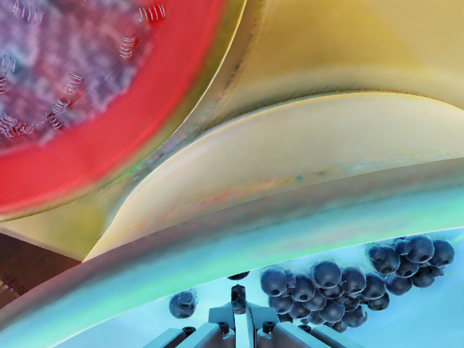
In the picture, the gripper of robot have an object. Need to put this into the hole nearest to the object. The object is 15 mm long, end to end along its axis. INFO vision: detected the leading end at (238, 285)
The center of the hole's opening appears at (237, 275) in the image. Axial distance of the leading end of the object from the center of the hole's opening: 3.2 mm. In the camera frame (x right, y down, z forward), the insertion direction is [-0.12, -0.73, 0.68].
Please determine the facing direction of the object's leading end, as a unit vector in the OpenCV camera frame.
[-0.02, -0.73, 0.68]
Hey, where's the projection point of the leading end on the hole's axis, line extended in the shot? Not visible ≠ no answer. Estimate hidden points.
(238, 280)
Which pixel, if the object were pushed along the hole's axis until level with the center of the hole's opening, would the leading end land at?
(237, 280)
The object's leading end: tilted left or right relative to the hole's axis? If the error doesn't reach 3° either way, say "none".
Right
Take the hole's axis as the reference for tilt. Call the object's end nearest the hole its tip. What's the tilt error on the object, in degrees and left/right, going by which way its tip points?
5° right
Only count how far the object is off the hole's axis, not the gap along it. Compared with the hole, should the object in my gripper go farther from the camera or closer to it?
It should go closer to the camera.
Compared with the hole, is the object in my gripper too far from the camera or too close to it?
It's too far from the camera.
